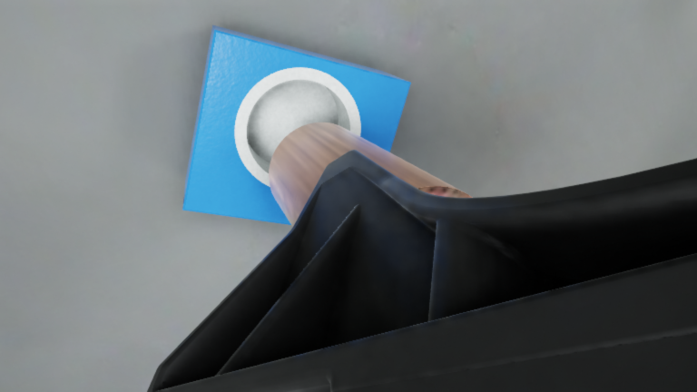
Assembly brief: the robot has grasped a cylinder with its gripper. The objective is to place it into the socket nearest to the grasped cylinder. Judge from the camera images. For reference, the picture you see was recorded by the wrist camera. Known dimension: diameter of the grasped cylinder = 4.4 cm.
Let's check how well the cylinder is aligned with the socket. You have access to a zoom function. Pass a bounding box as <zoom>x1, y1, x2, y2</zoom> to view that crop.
<zoom>140, 10, 440, 310</zoom>
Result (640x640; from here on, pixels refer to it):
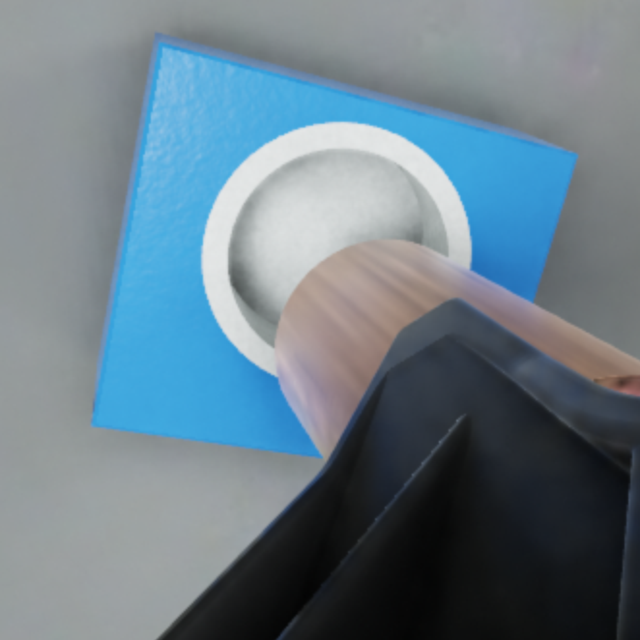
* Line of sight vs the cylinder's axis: 22 degrees
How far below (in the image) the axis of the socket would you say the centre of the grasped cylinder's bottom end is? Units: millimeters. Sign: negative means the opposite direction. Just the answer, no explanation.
+16.1
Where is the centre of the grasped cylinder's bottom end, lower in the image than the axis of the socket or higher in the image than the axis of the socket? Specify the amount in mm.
16.1 mm lower
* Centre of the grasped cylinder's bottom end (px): (382, 347)
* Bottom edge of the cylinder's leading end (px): (386, 447)
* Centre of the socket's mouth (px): (341, 262)
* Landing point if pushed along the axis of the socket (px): (374, 334)
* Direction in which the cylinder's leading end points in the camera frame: [-0.33, -0.30, 0.89]
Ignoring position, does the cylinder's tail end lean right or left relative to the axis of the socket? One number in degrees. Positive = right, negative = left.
+4
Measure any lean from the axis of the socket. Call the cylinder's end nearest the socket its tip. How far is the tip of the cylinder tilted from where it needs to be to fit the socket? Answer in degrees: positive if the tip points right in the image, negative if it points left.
-4°
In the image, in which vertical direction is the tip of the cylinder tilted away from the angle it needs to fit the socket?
Down
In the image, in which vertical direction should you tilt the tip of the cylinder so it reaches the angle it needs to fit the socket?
Up
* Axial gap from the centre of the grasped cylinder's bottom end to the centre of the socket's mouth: 8.0 mm
